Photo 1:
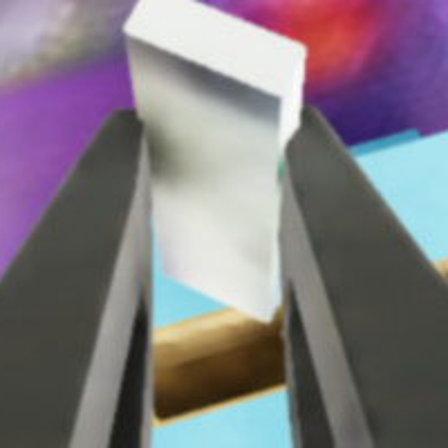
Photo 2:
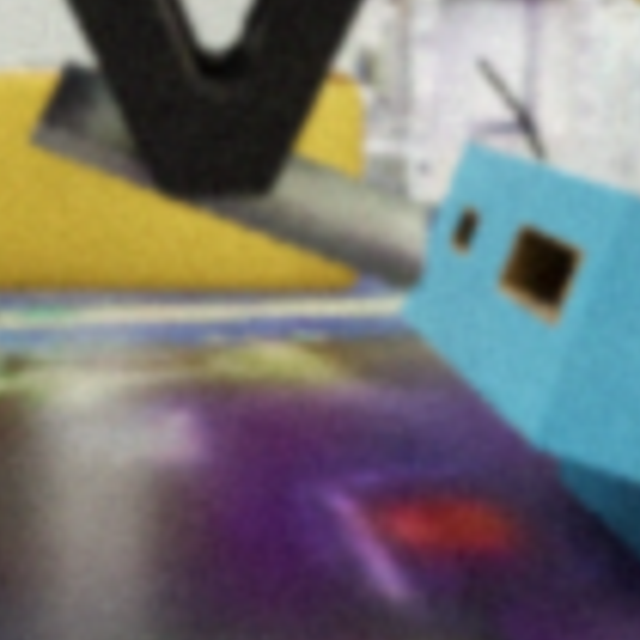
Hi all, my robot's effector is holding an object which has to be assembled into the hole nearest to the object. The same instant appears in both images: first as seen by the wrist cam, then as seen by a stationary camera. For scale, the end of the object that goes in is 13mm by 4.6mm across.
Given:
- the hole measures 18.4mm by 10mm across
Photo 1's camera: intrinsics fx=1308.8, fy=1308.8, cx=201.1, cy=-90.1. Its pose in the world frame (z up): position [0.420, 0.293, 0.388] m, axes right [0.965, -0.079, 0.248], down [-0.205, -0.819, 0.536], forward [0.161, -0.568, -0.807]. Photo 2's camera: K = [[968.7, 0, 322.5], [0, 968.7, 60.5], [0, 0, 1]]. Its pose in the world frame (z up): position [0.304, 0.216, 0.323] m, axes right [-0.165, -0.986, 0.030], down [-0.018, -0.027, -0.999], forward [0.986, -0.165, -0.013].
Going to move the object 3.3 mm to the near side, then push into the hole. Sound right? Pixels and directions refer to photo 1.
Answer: Not yet. Twist the object 41 deg counterclockwise, as seen from its rear end. Then make that move, and guide it straight in.

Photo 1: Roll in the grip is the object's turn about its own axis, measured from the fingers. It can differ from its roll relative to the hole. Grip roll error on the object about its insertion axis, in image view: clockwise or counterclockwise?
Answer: clockwise

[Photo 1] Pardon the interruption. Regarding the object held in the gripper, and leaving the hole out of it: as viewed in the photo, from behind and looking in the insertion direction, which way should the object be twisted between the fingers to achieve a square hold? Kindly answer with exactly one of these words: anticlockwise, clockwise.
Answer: anticlockwise
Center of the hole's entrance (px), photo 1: (221, 357)
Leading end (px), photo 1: (222, 279)
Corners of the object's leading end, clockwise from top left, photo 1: (178, 236), (286, 285), (269, 324), (159, 273)
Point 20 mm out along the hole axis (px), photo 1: (216, 303)
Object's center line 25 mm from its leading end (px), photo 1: (220, 192)
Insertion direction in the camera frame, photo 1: [0.04, 0.57, 0.82]
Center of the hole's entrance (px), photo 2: (537, 271)
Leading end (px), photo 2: (417, 247)
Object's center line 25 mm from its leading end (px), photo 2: (256, 183)
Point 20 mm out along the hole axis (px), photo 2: (414, 224)
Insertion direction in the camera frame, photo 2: [0.90, 0.37, 0.21]
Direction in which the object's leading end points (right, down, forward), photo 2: [0.90, 0.39, 0.20]
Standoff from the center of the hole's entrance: 17.7 mm
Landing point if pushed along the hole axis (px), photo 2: (525, 288)
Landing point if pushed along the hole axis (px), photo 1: (226, 329)

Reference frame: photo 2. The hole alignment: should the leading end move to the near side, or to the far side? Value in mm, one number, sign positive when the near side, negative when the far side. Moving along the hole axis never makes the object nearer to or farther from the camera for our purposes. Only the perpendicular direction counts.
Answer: +1.8

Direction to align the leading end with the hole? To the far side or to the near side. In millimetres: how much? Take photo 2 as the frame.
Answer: 1.8 mm to the near side

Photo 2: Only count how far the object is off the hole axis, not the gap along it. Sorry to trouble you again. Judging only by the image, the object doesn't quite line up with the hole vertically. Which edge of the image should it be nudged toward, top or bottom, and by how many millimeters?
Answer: Top, 2.9 mm

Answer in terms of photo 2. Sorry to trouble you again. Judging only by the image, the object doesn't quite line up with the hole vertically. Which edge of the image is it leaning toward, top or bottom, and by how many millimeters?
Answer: Bottom, 2.9 mm
